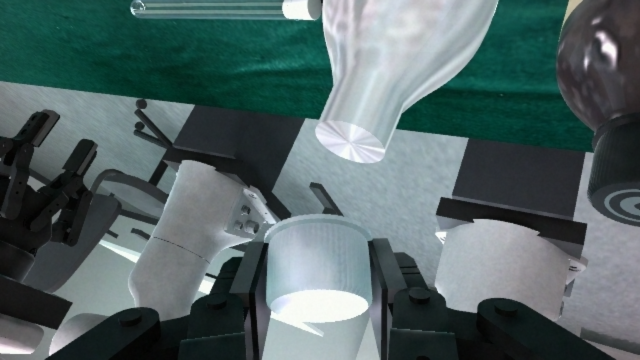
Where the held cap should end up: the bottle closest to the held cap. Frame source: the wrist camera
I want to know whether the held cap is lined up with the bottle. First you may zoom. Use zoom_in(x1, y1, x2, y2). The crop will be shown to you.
zoom_in(210, 100, 470, 360)
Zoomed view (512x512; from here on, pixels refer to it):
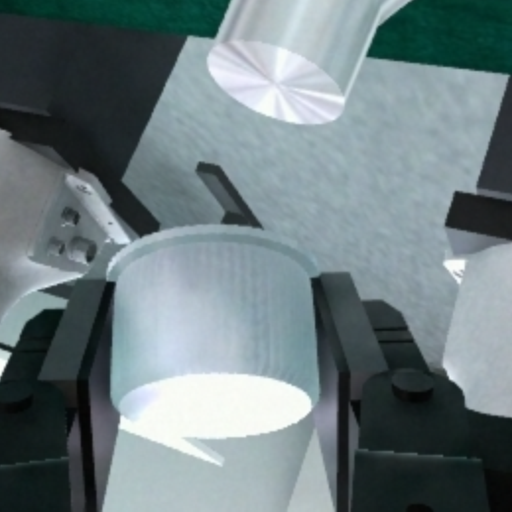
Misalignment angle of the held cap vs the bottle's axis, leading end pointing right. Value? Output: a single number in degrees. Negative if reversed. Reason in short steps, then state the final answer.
Leading end at (213, 276)
20 mm back along its center line: (215, 395)
If it were straight, that would be at (166, 392)
The difference has a component of 45.2 px right
At about 6.52 px/mm, that's 45.2 / 6.52 = 6.9 mm
Its tail end leans asin(6.9 / 20) = 20° that way, so its leading end points left
Answer: -20
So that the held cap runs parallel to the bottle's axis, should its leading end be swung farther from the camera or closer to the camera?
closer
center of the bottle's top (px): (274, 85)
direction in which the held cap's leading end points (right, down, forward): [-0.01, -0.83, 0.56]
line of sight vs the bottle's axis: 63°
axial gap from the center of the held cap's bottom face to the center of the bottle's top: 36.8 mm
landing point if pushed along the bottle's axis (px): (288, 89)
